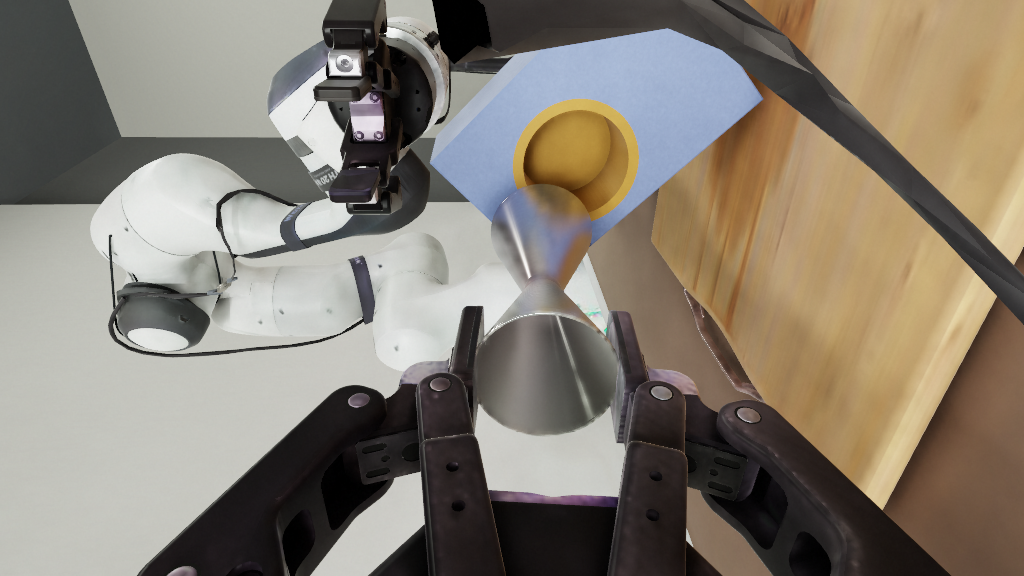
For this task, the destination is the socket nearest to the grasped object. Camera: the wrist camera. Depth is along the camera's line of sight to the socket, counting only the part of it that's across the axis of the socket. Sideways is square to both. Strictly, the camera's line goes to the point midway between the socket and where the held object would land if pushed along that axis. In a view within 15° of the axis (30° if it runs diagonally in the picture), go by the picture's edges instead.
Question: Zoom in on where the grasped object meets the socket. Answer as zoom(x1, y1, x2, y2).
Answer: zoom(310, 10, 800, 500)
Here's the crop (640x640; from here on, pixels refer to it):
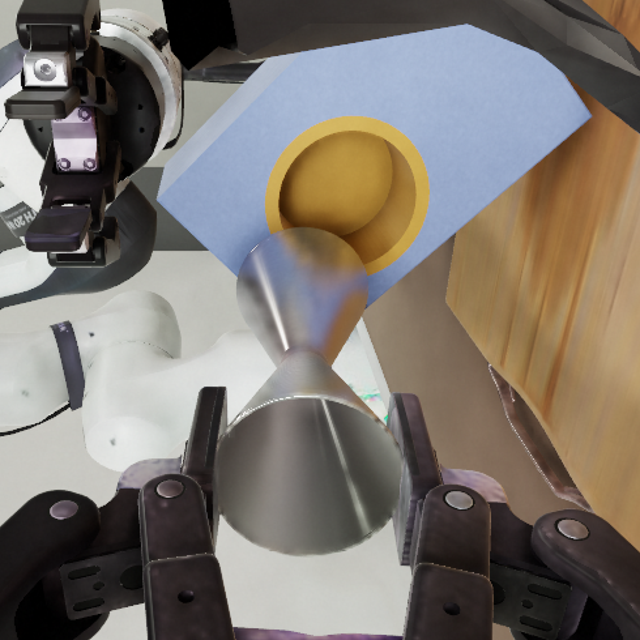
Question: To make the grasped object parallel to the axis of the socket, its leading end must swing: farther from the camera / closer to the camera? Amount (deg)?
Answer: 4.5 degrees closer
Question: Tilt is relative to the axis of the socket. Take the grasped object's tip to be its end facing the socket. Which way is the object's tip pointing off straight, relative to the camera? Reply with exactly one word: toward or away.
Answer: away
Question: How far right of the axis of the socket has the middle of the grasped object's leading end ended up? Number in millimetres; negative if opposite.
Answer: -27.5
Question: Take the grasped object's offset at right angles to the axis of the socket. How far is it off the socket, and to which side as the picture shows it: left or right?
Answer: 27.5 mm to the left
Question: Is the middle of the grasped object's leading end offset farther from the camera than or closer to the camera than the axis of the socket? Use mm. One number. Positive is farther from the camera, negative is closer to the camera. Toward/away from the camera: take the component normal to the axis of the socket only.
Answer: 20.5
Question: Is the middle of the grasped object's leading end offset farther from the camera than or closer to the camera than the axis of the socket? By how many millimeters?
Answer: 20.5 mm farther
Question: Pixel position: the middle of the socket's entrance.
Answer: (347, 202)
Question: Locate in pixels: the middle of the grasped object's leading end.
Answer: (301, 291)
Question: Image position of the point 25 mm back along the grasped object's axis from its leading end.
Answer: (302, 317)
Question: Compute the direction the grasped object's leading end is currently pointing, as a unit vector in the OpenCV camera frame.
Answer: [0.04, -0.44, 0.90]
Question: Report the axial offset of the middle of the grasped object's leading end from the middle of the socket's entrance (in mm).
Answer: 7.5
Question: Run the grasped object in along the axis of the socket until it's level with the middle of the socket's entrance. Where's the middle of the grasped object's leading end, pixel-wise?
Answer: (299, 283)
